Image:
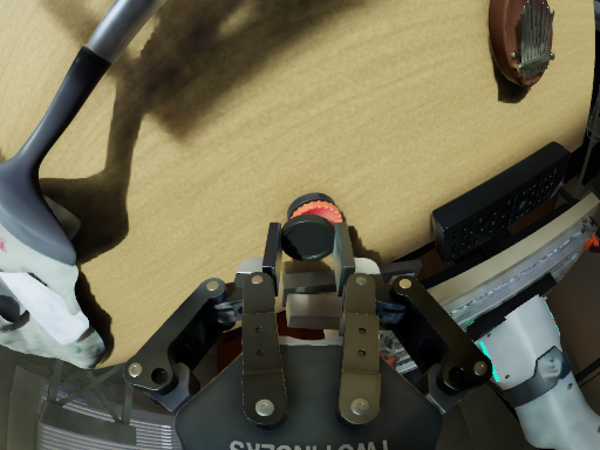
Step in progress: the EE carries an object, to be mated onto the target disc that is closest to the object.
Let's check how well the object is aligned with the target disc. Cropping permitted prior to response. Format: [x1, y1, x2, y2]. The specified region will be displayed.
[220, 150, 370, 300]
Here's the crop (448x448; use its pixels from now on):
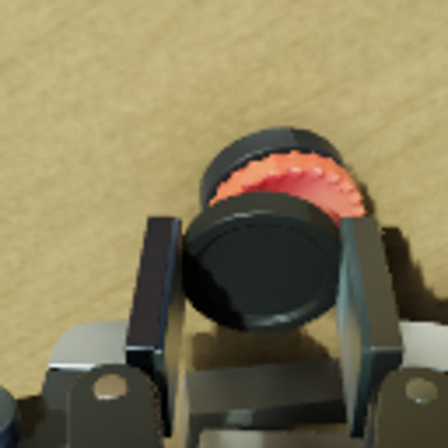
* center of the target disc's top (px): (289, 232)
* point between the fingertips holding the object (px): (262, 257)
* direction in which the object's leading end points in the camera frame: [0.02, -0.65, 0.76]
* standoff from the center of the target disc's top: 6 mm
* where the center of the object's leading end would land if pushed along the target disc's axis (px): (257, 234)

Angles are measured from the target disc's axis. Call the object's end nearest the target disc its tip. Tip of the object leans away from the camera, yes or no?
Yes

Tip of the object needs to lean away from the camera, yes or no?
No

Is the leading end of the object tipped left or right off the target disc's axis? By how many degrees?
right, 10 deg

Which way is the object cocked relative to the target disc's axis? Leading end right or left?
right

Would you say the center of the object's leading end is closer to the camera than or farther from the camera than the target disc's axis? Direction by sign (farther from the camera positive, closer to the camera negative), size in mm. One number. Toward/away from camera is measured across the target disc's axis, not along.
-2

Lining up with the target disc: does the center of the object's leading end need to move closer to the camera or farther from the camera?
farther
